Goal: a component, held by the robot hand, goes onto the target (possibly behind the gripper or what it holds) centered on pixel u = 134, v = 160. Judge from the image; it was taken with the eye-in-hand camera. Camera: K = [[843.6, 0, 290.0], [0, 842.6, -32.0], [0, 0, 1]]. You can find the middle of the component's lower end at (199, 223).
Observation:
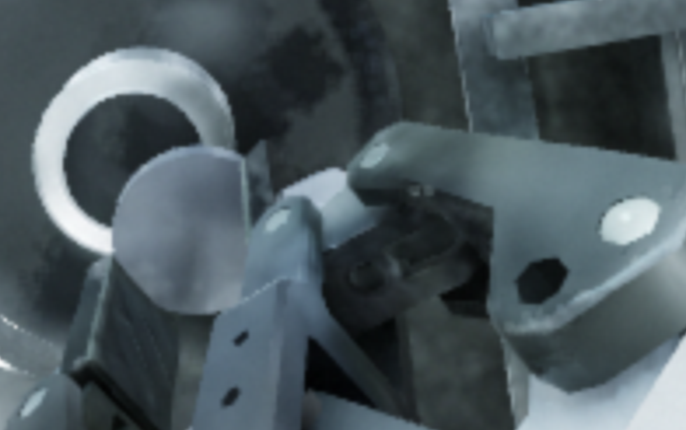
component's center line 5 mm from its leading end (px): (198, 234)
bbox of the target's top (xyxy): [59, 88, 207, 235]
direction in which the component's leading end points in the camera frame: [-0.10, -0.15, 0.98]

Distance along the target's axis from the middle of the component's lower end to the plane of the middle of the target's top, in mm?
Unclear when looking along the axis: probably 6 to 26 mm. A look from the side would help.
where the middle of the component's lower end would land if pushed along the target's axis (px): (199, 208)
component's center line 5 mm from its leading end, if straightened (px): (198, 230)

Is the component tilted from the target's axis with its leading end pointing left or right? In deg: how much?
0°

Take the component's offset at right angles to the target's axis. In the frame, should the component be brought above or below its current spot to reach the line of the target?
Above

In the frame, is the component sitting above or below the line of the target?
Below
